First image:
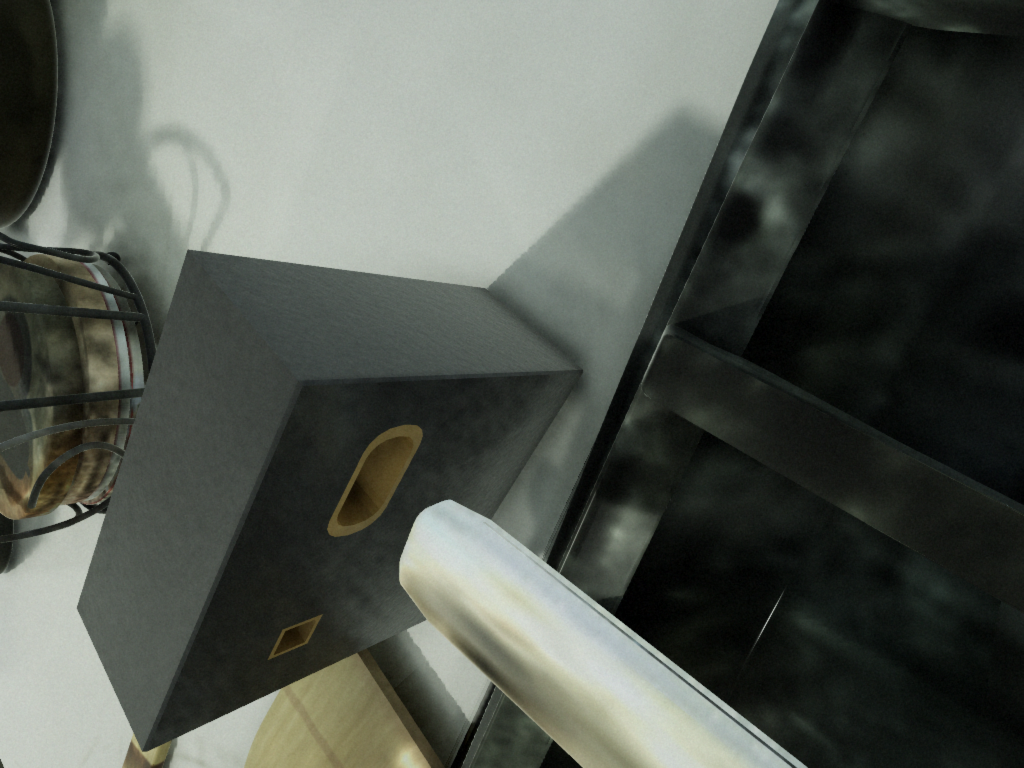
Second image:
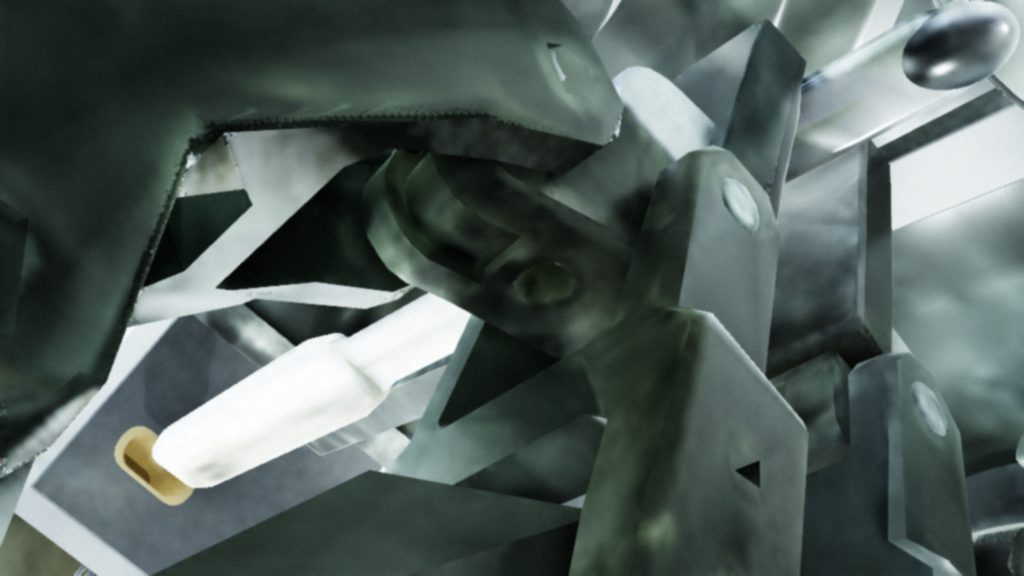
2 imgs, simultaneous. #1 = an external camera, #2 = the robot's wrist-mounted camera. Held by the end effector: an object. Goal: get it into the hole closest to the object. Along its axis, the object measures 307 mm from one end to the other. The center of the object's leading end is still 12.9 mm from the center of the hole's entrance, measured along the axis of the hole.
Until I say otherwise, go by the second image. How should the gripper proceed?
Swing the object's rear end 9 degrees toward the bottom of the picture and 4 degrees away from the viewer, pivoting on its leading end. Then push it straight in.
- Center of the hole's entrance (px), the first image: (375, 482)
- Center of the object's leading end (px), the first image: (418, 535)
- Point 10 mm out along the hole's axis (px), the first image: (409, 522)
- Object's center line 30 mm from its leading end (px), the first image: (562, 657)
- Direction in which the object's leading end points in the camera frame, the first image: [-0.75, -0.47, 0.46]
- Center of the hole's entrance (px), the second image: (157, 465)
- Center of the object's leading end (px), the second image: (178, 463)
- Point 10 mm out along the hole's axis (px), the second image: (173, 463)
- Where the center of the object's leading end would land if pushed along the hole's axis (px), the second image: (157, 466)
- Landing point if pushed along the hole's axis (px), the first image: (374, 483)
